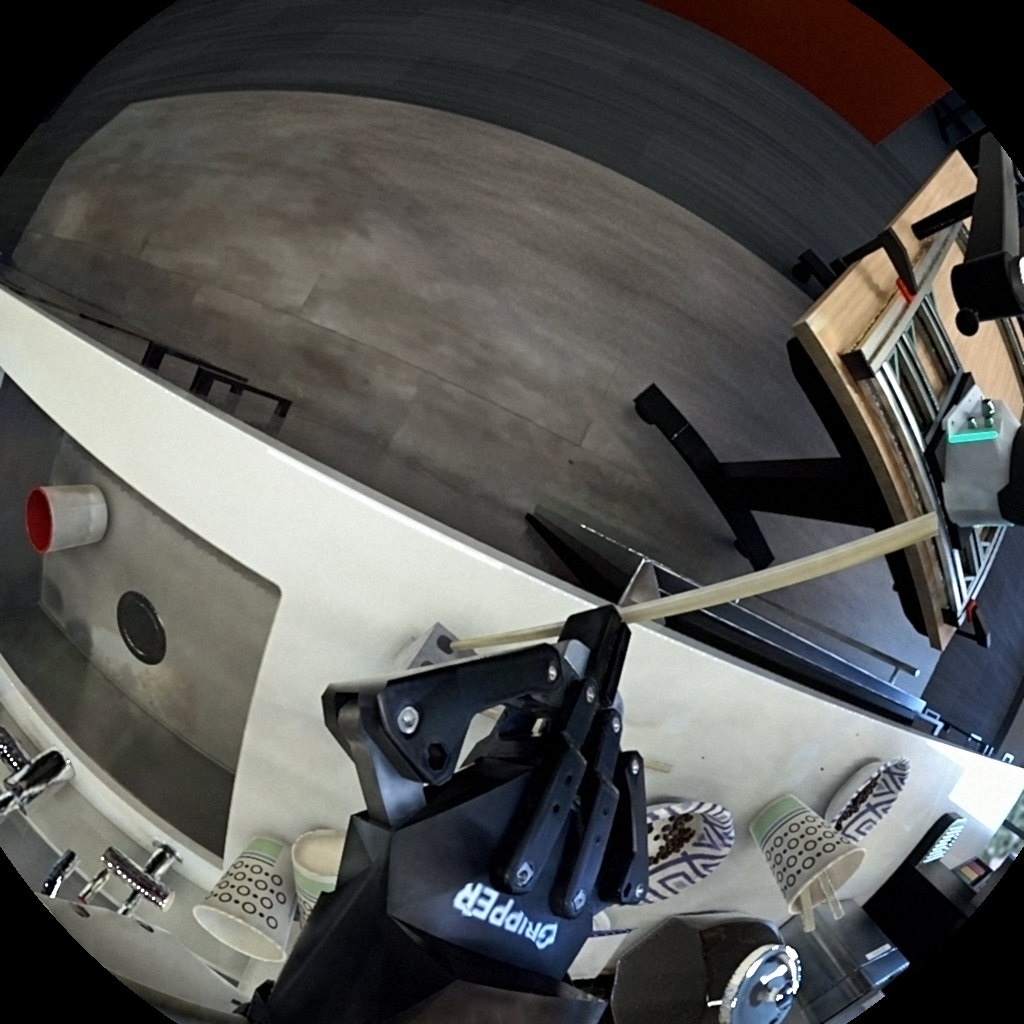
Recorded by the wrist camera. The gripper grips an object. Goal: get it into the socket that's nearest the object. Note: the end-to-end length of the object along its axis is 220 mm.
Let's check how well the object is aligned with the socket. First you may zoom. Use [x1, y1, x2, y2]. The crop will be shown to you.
[400, 600, 500, 700]
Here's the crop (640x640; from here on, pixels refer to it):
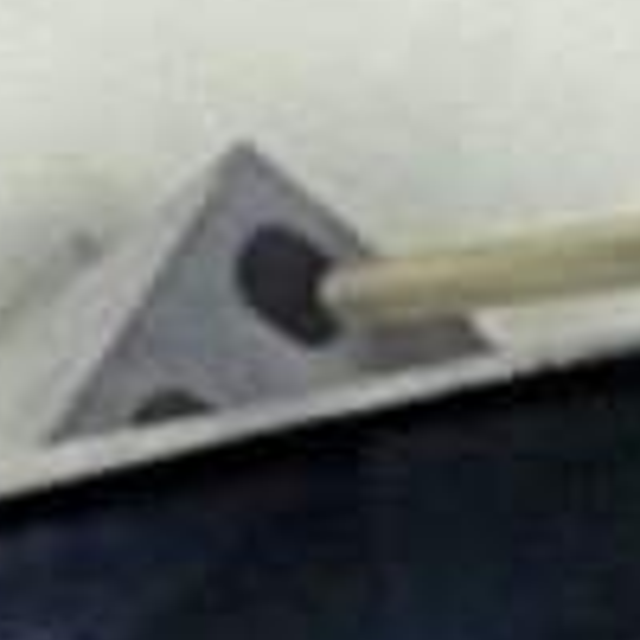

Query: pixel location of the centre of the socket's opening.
(295, 284)

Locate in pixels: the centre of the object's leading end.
(344, 296)

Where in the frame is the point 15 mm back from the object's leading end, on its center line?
(461, 280)

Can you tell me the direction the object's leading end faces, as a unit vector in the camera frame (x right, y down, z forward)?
[-0.72, 0.31, 0.62]

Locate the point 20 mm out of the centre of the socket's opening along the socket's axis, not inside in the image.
(424, 182)

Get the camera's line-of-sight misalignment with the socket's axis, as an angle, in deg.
41.3°

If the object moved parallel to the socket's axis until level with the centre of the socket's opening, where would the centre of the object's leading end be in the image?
(329, 307)

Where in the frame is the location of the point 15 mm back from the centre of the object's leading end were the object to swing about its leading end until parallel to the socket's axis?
(442, 220)

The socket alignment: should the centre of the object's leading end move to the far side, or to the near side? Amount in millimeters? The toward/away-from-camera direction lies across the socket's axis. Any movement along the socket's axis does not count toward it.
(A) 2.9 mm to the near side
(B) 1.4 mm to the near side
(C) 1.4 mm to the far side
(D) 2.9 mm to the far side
B

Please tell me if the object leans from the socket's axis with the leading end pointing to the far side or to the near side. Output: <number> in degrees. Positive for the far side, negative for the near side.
7.0

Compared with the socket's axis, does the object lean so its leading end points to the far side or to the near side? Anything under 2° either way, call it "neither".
far side

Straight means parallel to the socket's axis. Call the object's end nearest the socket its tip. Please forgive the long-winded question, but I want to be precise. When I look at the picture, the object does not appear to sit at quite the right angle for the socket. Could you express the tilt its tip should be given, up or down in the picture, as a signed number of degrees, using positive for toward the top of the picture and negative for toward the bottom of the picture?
-18.2°

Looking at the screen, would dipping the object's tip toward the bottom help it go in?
Yes

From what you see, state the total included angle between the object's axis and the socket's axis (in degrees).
19.5°
